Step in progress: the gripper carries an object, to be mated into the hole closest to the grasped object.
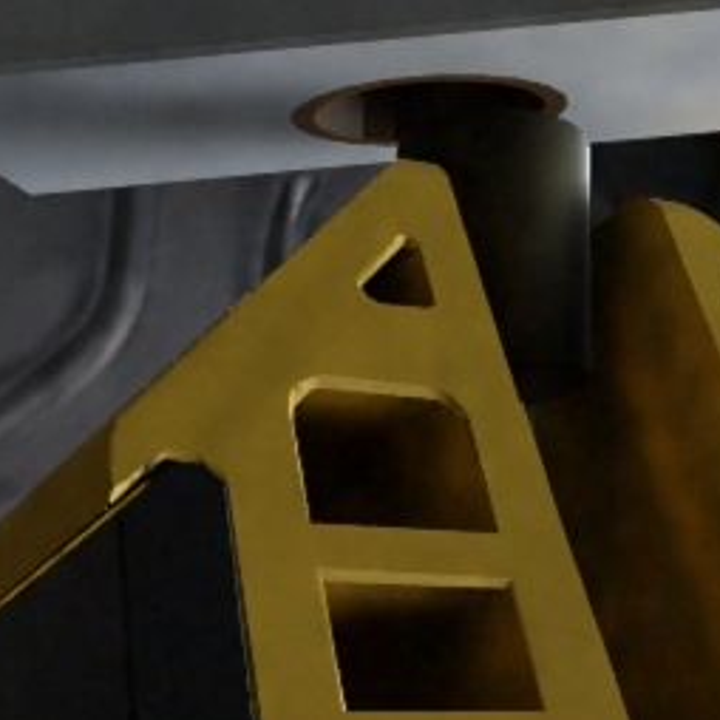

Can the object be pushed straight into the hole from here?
Not yet. Tilt the object's rear end 8° away from the viewer, pivoting on its leading end. Shift the object 4.3 mm to the left and 2.9 mm toward the viewer. Then push it straight in.
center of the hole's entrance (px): [430, 112]
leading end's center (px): [492, 143]
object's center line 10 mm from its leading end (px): [497, 275]
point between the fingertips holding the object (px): [511, 197]
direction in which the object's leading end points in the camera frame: [-0.07, -0.90, 0.44]
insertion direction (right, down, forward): [-0.09, -0.95, 0.31]
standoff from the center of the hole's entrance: 1.8 mm
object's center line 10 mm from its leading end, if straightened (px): [501, 280]
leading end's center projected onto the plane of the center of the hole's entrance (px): [491, 118]
